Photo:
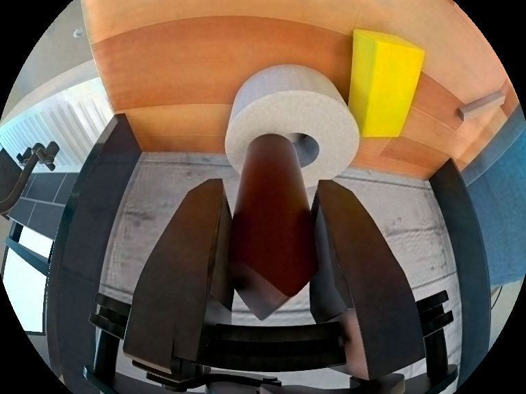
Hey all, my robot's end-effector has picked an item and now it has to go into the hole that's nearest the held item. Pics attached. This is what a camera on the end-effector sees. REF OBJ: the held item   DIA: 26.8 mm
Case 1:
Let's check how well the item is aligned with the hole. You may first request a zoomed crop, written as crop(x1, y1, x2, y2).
crop(130, 90, 420, 380)
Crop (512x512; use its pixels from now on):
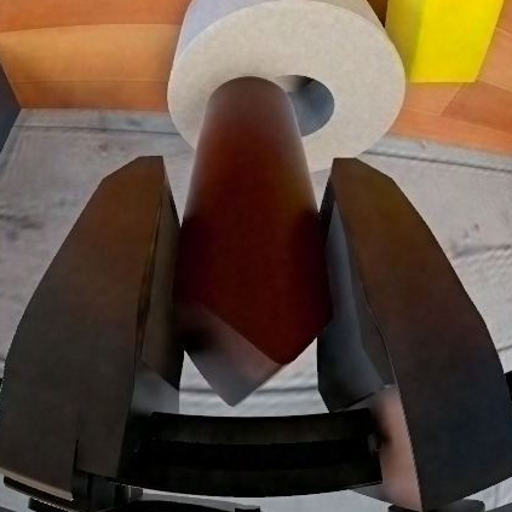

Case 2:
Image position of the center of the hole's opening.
[289, 110]

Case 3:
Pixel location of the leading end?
[249, 116]

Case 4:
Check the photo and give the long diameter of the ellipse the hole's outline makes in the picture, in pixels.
91 px

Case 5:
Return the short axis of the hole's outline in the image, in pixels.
64 px

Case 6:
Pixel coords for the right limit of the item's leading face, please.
[294, 112]

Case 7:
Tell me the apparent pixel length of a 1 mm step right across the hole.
3.1

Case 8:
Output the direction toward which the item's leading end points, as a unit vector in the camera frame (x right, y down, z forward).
[0.02, -0.67, 0.74]

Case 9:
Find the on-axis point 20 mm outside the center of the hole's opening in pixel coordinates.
[295, 160]

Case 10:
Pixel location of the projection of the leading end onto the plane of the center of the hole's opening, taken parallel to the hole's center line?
[248, 101]

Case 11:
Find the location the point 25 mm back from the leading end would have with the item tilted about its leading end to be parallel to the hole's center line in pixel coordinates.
[250, 188]

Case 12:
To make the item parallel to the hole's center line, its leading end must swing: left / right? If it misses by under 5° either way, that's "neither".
neither

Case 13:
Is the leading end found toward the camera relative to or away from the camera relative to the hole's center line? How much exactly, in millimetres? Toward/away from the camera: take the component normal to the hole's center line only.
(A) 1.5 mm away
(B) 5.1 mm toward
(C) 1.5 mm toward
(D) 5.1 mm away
B

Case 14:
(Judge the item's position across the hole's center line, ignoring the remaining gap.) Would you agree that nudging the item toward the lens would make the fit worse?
Yes

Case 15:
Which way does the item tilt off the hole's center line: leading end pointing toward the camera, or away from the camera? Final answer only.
away

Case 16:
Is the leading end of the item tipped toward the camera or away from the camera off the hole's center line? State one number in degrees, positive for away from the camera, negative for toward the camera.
17

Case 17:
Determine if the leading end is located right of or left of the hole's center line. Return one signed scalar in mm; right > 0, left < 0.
-12.5

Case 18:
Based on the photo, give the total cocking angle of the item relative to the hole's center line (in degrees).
17°
